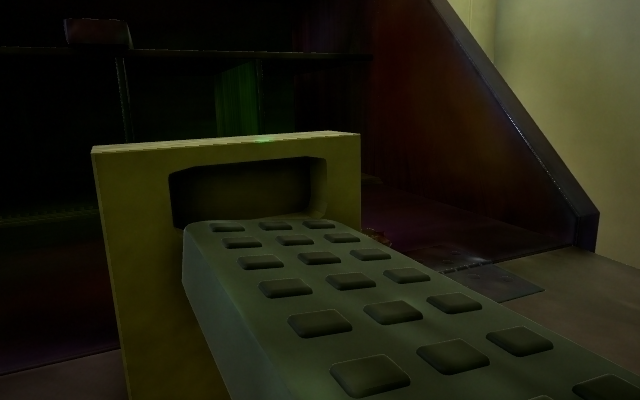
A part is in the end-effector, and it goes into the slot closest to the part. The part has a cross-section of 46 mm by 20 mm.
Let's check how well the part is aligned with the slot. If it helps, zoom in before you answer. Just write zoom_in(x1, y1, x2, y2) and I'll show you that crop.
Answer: zoom_in(70, 10, 460, 400)
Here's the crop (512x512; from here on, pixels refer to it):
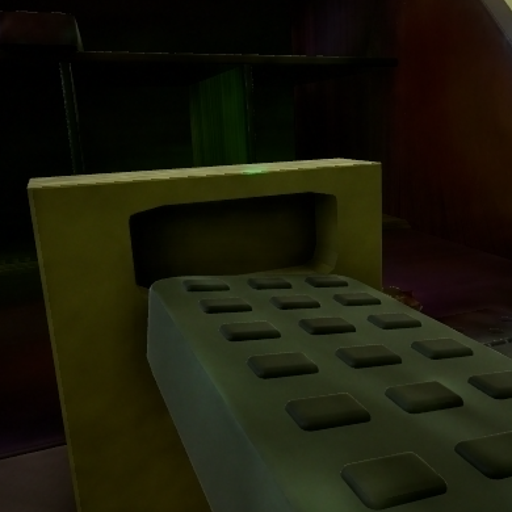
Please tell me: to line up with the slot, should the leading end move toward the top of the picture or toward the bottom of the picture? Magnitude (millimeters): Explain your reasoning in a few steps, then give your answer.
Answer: Leading end at (250, 312), slot at (243, 244)
Gap along the axis ≈ 3.2 mm
Pushed straight in, it lands at (245, 307)
Its miss has a component of 63.1 px toward the bottom of the picture
Scale that way ≈ 4.33 px/mm
Offset = 63.1 / 4.33 = 14.6 mm
So: Up, 14.6 mm
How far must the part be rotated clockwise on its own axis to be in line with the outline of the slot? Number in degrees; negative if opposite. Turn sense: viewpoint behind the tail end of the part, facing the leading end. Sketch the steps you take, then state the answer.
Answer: Across its leading end, its midline runs from (247, 349) to (252, 273)
Matched to the slot, that would run from (252, 349) to (247, 273)
So it's rolled about 8° clockwise
So: -8
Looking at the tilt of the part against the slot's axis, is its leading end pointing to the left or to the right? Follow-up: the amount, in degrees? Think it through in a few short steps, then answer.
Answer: Leading end at (250, 312)
50 mm back along its center line: (365, 419)
If it were straight, that would be at (363, 415)
The difference has a component of 1.8 px to the right
At about 6.33 px/mm, that's 1.8 / 6.33 = 0.3 mm
Its tail end leans asin(0.3 / 50) = 0° that way
So: 0°
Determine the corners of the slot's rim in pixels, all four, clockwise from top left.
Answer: (127, 208), (336, 189), (338, 274), (138, 307)
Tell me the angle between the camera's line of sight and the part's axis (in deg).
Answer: 26°
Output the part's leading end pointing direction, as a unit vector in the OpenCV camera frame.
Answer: [-0.45, -0.21, 0.87]
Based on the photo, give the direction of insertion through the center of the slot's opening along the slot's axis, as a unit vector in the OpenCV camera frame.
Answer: [-0.44, -0.19, 0.87]
